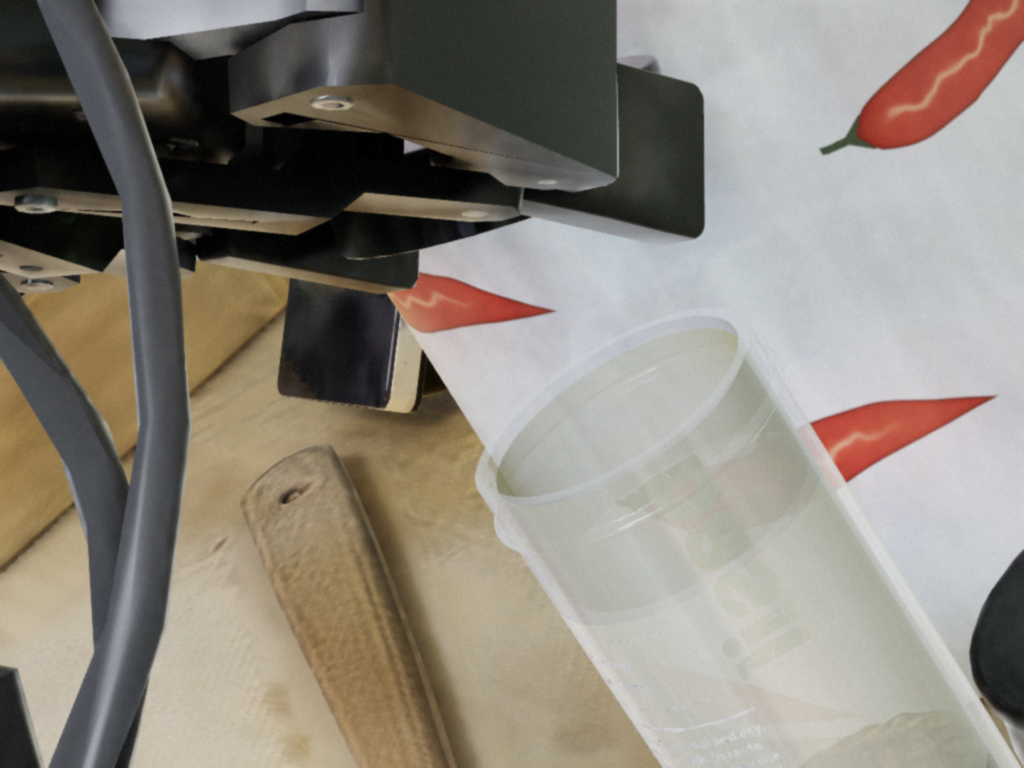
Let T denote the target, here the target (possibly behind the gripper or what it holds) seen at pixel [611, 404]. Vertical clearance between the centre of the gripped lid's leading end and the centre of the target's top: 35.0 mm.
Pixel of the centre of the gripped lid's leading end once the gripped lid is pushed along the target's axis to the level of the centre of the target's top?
[636, 393]
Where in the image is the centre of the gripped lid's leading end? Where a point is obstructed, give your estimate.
[512, 198]
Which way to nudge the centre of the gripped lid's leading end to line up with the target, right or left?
left
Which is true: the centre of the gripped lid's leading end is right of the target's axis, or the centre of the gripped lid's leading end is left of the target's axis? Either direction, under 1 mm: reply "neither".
right
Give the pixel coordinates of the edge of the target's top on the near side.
[644, 458]
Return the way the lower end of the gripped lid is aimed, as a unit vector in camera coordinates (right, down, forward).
[0.31, 0.93, 0.18]
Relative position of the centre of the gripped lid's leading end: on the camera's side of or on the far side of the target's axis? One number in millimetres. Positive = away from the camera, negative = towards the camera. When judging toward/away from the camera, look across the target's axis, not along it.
-1.6
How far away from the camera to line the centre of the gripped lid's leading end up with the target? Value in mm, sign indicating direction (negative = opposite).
+1.6
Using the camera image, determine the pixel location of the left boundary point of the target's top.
[476, 490]
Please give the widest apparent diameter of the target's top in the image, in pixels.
317 px
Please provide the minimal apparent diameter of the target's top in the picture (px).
119 px
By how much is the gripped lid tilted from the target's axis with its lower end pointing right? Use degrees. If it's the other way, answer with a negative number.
-14
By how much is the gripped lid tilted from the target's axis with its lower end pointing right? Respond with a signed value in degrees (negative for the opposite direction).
-14
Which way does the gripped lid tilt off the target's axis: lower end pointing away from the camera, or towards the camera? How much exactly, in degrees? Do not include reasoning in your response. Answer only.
towards, 10°
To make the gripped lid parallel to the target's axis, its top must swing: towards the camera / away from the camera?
towards
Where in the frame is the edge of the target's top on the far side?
[580, 355]
